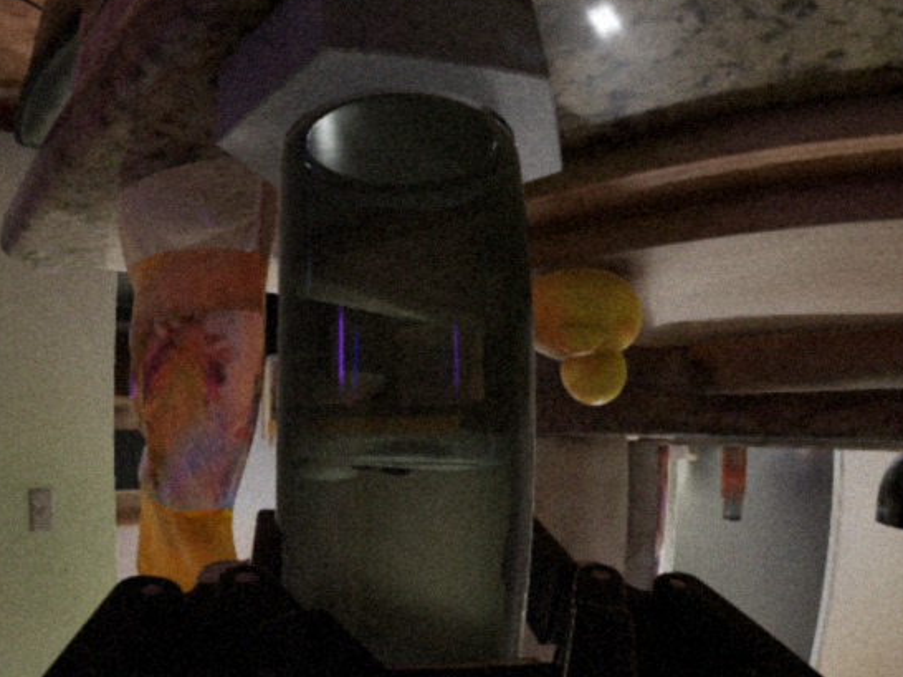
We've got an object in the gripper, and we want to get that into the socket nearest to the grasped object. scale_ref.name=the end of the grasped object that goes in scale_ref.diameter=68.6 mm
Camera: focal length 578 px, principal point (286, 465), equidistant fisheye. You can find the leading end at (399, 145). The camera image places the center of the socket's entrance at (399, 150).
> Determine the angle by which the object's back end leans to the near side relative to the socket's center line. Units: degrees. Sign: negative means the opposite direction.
1
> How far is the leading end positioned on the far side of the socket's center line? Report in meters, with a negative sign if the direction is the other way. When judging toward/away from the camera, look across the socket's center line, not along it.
-0.0101
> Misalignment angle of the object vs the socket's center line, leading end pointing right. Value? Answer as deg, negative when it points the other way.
1
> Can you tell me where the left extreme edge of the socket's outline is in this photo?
(286, 157)
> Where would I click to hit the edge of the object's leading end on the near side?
(394, 86)
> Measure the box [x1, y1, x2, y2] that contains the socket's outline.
[284, 87, 514, 194]
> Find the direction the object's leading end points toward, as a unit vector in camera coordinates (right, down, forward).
[0.01, -1.00, -0.04]
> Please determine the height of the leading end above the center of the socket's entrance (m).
0.0037 m
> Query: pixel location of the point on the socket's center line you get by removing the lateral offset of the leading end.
(400, 160)
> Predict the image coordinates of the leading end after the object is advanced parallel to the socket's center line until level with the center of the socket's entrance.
(398, 134)
